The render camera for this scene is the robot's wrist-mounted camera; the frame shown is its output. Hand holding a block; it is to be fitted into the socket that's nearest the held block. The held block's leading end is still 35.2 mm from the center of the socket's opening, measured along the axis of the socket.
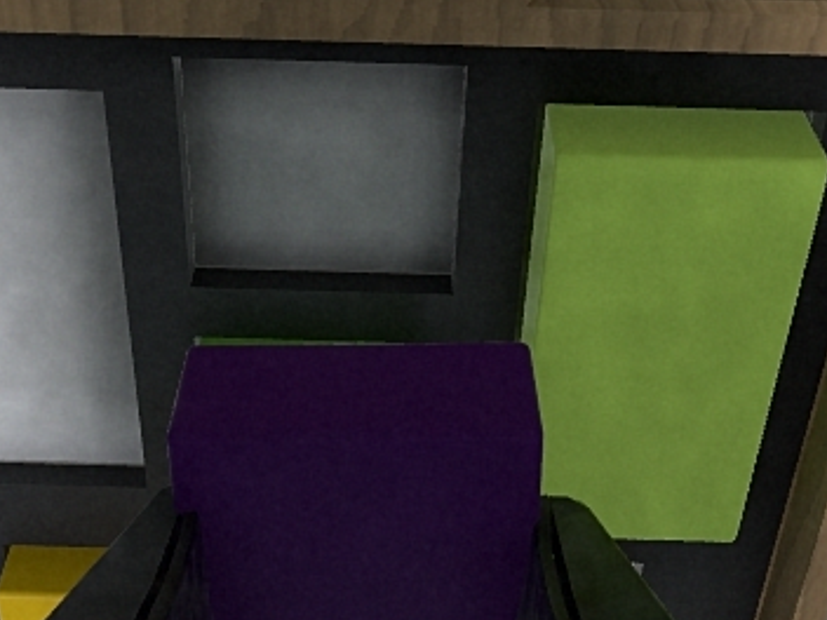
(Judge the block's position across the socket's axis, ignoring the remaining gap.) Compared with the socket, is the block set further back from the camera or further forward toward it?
Further back
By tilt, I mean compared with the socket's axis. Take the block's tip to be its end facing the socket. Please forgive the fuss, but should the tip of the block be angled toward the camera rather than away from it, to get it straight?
Yes
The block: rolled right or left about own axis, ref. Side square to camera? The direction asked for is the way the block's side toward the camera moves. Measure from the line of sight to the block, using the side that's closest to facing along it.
left
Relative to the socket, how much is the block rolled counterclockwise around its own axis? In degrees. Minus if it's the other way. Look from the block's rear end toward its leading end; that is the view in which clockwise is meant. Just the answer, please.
2.2
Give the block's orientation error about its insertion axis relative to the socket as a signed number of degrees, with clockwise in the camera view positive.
-2.2°
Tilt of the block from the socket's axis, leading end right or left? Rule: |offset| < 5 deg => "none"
none
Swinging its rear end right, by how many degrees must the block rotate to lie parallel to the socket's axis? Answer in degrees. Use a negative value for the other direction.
-0.3
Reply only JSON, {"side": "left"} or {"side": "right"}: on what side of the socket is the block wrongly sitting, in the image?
{"side": "right"}
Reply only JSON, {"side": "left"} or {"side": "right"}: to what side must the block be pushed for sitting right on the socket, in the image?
{"side": "left"}
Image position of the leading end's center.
[362, 471]
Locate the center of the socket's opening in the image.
[320, 182]
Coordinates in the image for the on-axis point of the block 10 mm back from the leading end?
[359, 563]
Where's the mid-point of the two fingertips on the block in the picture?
[359, 562]
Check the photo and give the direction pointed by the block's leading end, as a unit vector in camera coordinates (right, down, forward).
[0.00, -0.44, 0.90]
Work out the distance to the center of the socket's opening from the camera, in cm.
13.2 cm
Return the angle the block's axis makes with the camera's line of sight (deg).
42.8 deg
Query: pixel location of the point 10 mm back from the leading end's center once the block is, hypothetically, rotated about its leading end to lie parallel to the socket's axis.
[358, 570]
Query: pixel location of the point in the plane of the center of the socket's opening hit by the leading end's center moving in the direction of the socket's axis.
[374, 220]
